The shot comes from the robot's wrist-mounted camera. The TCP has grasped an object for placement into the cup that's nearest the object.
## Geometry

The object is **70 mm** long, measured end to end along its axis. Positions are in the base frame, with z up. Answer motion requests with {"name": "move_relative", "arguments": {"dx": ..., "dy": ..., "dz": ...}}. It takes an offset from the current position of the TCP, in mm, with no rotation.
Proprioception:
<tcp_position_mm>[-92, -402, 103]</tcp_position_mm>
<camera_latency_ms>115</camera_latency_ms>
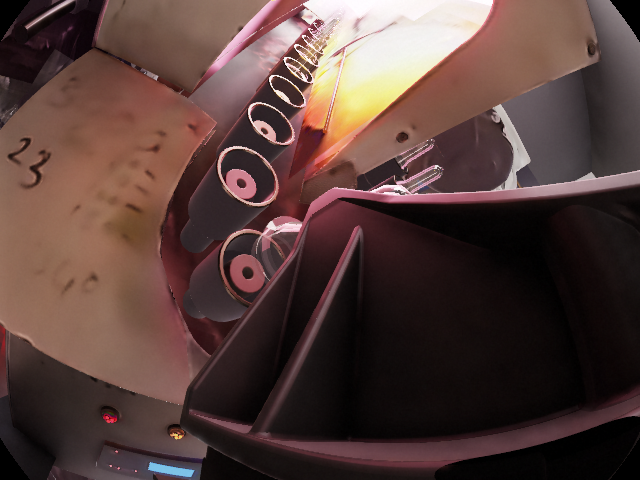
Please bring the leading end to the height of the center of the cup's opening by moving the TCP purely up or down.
{"name": "move_relative", "arguments": {"dx": 0, "dy": 0, "dz": -8}}
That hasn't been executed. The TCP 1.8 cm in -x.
{"name": "move_relative", "arguments": {"dx": -18, "dy": 0, "dz": 0}}
